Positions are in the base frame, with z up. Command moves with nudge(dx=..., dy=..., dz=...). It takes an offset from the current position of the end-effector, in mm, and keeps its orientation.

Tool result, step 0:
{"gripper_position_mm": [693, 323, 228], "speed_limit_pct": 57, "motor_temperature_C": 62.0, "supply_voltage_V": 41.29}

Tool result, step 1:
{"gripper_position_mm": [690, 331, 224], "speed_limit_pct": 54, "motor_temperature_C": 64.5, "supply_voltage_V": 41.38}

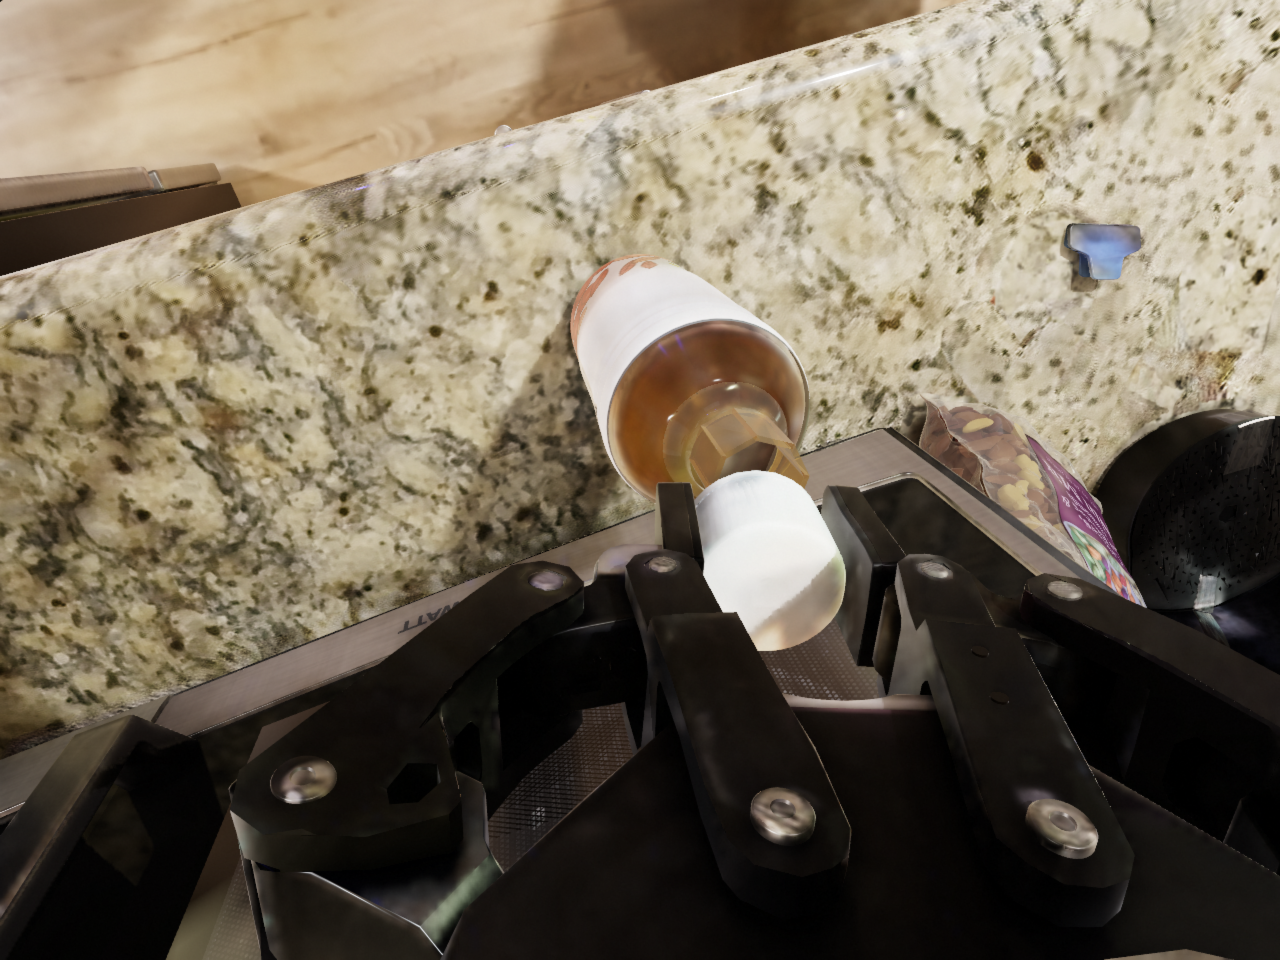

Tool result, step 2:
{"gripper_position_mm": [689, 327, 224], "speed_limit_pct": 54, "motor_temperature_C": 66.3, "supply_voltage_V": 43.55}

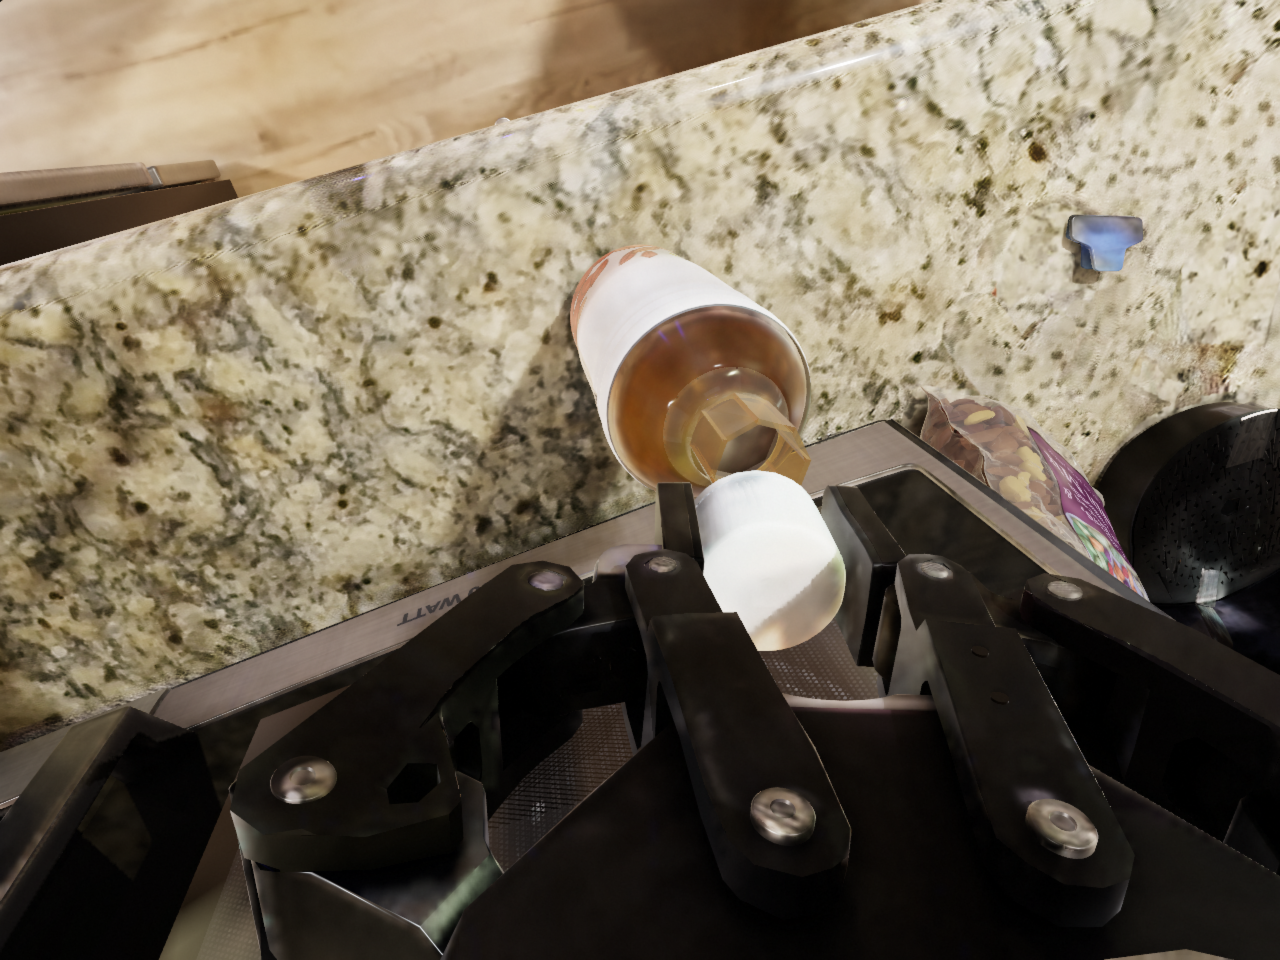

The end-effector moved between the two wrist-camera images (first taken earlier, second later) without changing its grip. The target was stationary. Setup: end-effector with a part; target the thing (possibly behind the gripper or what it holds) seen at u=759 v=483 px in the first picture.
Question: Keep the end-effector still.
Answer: nudge(dx=0, dy=0, dz=0)
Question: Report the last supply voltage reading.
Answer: 43.55 V
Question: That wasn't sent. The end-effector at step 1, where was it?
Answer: [690, 331, 224]
